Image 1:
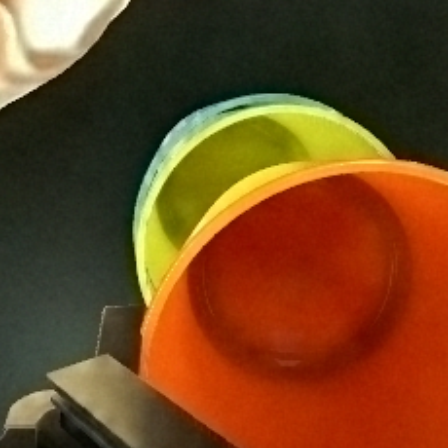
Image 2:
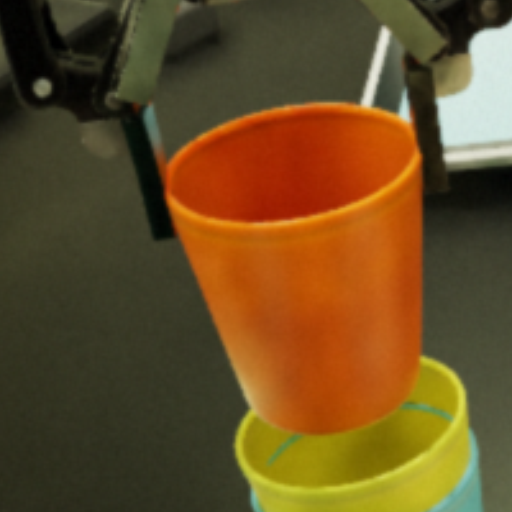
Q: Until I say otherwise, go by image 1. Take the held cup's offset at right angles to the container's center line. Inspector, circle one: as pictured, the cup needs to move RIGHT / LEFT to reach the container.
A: Left

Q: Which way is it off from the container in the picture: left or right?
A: Right

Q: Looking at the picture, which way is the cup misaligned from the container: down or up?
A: Down

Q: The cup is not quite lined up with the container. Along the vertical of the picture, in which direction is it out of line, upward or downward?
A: Downward

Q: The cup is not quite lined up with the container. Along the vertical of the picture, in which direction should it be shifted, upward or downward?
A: Upward

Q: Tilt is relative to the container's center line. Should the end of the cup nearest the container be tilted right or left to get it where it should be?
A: left

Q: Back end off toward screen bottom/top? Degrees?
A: Toward screen top, 2°
